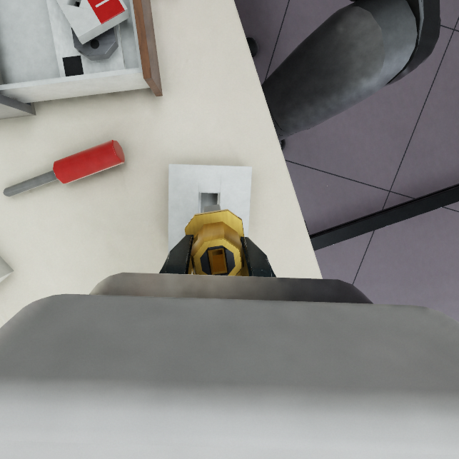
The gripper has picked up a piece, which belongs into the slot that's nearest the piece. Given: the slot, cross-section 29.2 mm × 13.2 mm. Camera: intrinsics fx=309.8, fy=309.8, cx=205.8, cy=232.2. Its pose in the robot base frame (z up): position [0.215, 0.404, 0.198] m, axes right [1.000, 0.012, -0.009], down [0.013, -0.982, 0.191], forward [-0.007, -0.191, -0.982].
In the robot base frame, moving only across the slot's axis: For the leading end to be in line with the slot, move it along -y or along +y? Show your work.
Move right ≈ -3.6 mm, along [1.00, 0.01, 0.00]
Move down in the image ≈ -3.2 mm, along [0.01, -1.00, 0.00]
y: -3.6 × 0.01 + -3.2 × -1.0 = 3.2 mm
=> +y
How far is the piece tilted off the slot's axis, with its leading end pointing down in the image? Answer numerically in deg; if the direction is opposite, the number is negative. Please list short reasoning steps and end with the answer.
Leading end at (214, 226)
50 mm back along its center line: (217, 256)
If it were straight, that would be at (216, 246)
The difference has a component of 10.2 px down in the image
At about 2.23 px/mm, that's 10.2 / 2.23 = 4.6 mm
Its back end leans asin(4.6 / 50) = 5° that way, so its leading end points up in the image
=> -5
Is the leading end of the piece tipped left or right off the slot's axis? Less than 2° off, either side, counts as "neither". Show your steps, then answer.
Leading end at (214, 226)
50 mm back along its center line: (217, 256)
If it were straight, that would be at (216, 246)
The difference has a component of 0.4 px right
At about 2.3 px/mm, that's 0.4 / 2.3 = 0.2 mm
Its back end leans asin(0.2 / 50) = 0° that way
=> neither
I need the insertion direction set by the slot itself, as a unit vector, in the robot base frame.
[0.00, 0.00, -1.00]
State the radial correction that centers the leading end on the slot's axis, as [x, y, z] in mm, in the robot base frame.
[-3.6, 3.2, 0.0]
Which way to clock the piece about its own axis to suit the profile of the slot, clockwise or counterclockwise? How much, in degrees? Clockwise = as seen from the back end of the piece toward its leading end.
Clockwise, 11°
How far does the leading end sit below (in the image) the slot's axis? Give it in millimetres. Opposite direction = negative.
3.2
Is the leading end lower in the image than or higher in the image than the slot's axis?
Lower
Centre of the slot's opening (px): (208, 214)
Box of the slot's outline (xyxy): [198, 191, 219, 235]
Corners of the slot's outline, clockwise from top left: (199, 191), (219, 192), (218, 235), (198, 235)
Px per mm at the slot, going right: 1.5
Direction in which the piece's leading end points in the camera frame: [0.01, -0.28, 0.96]
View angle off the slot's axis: 8°
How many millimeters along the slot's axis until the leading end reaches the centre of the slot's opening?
Unclear from nearly end-on: probably 23 to 45 mm. A look from the side would help.
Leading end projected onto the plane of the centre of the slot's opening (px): (214, 218)
